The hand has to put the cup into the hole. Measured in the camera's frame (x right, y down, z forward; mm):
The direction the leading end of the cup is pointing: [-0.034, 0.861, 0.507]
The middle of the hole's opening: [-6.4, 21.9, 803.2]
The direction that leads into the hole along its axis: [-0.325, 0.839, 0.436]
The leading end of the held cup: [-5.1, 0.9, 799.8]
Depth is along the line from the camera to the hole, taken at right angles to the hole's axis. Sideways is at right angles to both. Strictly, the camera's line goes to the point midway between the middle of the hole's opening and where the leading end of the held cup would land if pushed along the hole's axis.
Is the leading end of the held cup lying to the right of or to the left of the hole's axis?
Left
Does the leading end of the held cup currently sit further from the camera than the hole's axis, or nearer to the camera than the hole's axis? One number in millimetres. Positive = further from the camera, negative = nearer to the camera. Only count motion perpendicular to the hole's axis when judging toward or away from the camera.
+6
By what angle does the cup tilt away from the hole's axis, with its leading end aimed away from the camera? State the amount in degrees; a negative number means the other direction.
+6
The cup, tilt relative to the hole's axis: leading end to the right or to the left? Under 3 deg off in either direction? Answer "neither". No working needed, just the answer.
Right
